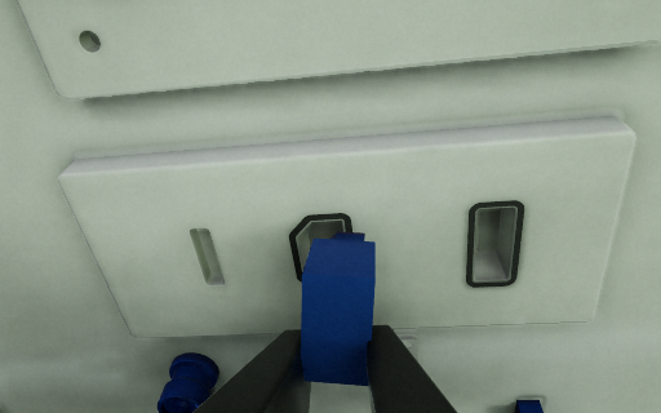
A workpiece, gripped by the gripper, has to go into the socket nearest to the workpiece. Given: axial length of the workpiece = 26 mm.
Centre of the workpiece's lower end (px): (345, 267)
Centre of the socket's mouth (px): (325, 257)
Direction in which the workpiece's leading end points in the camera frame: [0.08, -0.30, 0.95]
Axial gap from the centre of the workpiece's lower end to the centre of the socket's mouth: 2.6 mm
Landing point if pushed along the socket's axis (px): (345, 259)
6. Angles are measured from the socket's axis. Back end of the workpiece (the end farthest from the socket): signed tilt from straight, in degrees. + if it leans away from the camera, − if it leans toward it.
-15°
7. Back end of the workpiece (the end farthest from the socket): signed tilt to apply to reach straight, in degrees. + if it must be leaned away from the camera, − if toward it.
15°
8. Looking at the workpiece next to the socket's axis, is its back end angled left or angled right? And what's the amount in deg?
Left, 2 degrees
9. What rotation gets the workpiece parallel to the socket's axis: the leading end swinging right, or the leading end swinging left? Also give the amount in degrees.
Left, 2 degrees
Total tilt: 15 degrees
